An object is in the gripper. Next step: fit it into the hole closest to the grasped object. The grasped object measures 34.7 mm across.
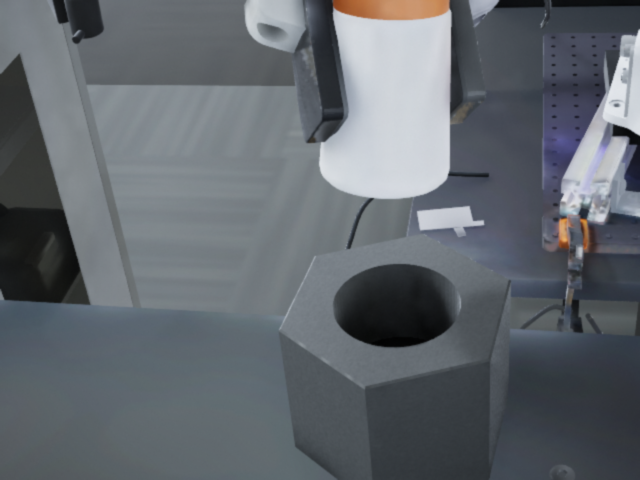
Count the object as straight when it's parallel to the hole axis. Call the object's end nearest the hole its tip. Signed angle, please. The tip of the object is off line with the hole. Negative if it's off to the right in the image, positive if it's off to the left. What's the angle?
5°

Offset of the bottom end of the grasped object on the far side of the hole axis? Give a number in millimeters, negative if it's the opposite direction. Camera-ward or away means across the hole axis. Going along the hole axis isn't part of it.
8.3

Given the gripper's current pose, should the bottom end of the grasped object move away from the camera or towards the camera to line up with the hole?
Towards

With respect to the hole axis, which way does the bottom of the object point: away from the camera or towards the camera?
Towards

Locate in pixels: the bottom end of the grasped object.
(383, 177)

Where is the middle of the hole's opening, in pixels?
(396, 303)

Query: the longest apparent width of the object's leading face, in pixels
123 px

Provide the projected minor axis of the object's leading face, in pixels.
46 px

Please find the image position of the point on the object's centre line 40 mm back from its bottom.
(389, 30)

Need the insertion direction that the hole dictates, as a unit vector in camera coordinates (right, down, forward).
[0.09, 0.80, 0.60]

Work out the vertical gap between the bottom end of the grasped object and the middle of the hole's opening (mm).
37.4 mm

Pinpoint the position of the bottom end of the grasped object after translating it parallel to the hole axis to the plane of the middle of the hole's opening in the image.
(390, 285)
